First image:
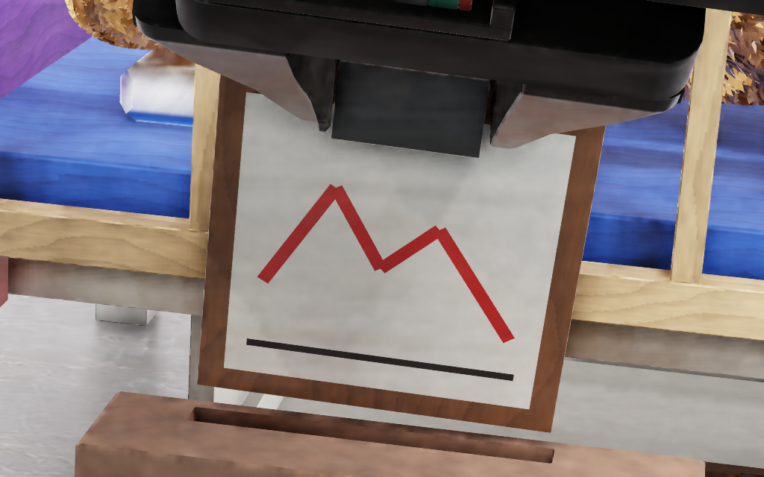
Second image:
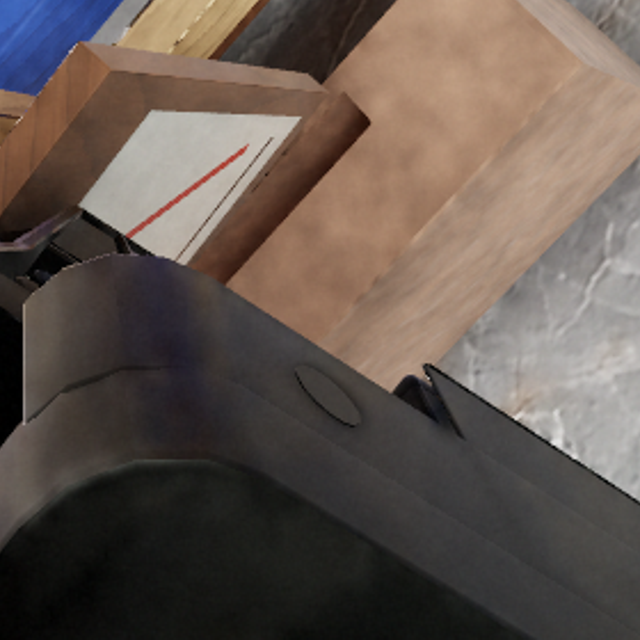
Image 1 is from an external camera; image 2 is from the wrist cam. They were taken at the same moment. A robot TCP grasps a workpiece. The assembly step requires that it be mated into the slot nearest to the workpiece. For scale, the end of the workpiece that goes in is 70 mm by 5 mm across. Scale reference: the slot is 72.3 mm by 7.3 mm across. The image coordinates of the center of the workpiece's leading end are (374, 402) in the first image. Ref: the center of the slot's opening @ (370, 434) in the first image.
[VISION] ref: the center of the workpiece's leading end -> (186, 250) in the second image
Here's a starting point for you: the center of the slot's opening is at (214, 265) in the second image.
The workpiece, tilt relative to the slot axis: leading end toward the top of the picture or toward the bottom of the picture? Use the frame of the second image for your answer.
Up

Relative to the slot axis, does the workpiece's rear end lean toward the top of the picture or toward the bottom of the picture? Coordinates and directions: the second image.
Down

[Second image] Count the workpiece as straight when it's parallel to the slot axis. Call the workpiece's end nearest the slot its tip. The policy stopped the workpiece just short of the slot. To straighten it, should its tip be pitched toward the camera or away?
Its tip should be pitched toward the camera.

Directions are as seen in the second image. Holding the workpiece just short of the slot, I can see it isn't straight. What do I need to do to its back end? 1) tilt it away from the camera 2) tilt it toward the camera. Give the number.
1

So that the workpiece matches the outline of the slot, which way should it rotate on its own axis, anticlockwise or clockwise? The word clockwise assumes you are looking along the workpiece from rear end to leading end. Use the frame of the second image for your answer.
Clockwise

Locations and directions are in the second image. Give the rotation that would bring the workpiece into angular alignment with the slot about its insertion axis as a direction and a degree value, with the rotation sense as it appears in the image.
clockwise 5.0 deg

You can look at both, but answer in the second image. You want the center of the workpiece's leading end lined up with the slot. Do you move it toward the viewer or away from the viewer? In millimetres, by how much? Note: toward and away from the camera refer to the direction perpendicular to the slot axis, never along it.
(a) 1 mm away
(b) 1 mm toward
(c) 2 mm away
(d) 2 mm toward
d

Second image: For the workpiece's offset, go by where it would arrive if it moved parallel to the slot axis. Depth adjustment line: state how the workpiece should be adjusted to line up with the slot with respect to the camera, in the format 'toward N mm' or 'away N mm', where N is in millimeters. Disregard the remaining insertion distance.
toward 2 mm
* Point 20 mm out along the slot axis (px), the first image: (376, 339)
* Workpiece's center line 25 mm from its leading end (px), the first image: (388, 294)
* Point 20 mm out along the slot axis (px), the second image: (145, 263)
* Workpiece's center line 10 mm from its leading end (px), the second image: (162, 255)
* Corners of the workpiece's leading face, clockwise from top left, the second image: (305, 74), (329, 94), (70, 422), (49, 400)
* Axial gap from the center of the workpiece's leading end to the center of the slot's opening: 6 mm
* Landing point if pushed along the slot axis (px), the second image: (205, 251)
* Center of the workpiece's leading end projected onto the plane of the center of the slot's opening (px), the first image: (372, 429)

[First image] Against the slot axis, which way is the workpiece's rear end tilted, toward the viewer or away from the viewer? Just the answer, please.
Toward

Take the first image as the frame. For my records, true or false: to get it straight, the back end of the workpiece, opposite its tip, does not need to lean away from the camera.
False

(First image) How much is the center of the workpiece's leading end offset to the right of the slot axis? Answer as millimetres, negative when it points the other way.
1

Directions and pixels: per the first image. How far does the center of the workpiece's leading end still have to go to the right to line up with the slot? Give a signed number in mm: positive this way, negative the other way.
-1

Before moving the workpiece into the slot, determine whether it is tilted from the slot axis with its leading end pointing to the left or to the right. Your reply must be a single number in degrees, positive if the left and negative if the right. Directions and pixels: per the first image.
2.8
